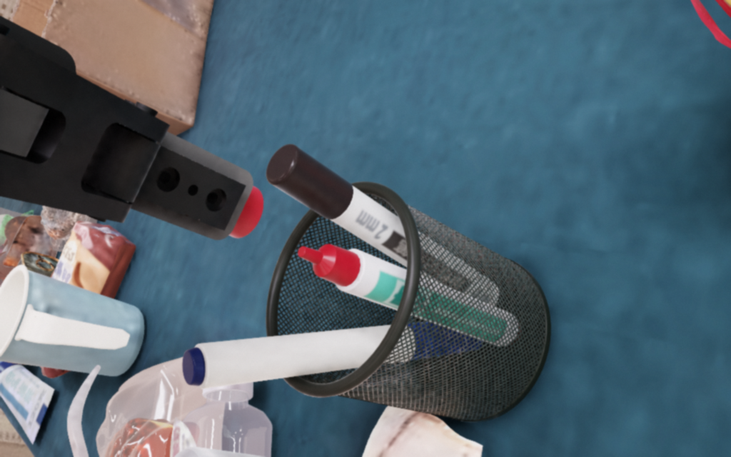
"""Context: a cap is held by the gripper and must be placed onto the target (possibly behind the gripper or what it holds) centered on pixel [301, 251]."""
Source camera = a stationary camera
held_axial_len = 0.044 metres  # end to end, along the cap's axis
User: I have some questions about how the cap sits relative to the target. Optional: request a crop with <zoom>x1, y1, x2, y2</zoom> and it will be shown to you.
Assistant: <zoom>210, 130, 380, 300</zoom>
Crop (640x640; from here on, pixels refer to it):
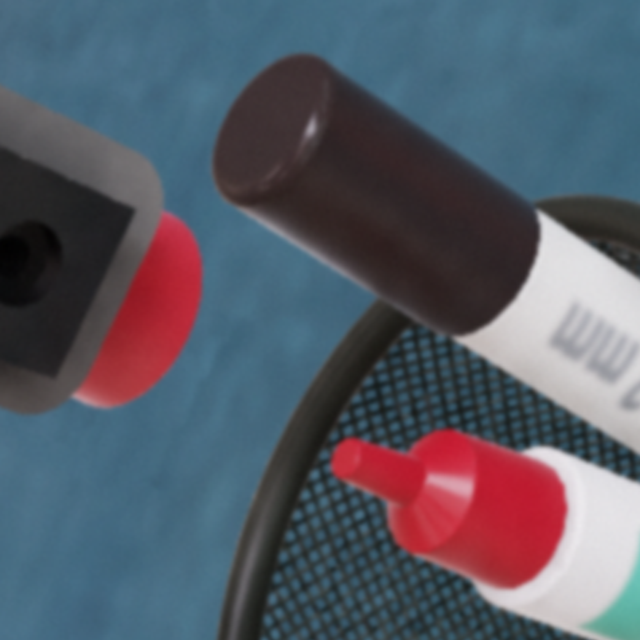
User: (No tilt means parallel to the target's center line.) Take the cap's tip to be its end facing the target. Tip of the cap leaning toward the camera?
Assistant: No
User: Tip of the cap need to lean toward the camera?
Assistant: Yes
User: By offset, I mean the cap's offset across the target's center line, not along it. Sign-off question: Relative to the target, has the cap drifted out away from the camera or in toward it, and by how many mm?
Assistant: In toward the camera, 2.5 mm
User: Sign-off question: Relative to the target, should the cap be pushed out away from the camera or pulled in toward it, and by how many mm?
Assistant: Out away from the camera, 2.5 mm
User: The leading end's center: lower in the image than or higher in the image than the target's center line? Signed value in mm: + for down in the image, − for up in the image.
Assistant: -5.2
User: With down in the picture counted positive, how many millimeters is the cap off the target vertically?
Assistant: -5.2 mm
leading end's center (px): (131, 309)
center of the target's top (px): (343, 457)
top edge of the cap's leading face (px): (171, 214)
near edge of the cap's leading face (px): (192, 333)
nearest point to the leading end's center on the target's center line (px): (94, 360)
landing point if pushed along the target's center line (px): (379, 410)
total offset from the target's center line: 5.7 mm
